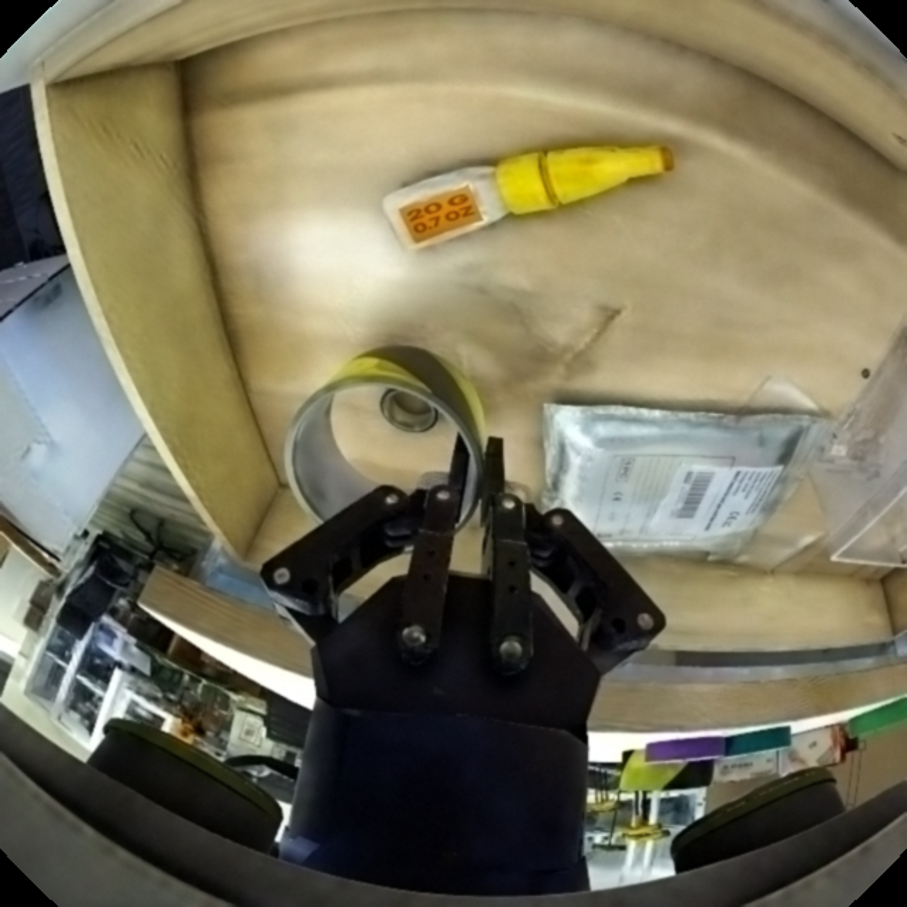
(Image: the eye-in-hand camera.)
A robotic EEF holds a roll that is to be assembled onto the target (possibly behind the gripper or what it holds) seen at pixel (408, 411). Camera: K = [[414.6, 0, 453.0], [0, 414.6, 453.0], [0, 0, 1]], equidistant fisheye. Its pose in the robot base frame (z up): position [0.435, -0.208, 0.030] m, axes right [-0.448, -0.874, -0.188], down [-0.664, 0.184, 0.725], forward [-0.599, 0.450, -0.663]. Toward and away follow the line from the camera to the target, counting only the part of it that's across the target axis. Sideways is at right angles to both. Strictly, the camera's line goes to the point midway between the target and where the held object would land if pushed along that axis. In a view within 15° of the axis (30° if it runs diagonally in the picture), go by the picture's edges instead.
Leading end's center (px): (401, 425)
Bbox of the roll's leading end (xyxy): [323, 344, 484, 495]
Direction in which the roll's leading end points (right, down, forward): [0.07, -0.46, 0.89]
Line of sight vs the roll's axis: 26°
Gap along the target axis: 20 mm
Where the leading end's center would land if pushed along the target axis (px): (411, 401)
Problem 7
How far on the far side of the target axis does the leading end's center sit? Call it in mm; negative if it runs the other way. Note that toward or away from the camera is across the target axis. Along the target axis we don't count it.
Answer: -7
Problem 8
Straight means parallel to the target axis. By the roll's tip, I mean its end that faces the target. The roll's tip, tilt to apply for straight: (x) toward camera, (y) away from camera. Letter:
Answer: x
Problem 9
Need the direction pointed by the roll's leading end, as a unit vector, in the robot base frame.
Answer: [-0.26, 0.26, -0.93]
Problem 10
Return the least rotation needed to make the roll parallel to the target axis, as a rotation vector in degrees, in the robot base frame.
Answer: [-15, -15, 0]
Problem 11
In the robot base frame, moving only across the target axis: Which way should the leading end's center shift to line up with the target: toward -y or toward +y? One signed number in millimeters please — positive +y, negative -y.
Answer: 5
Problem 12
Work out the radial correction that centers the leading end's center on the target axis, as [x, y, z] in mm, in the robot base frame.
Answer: [-5.5, 5.0, 0.0]
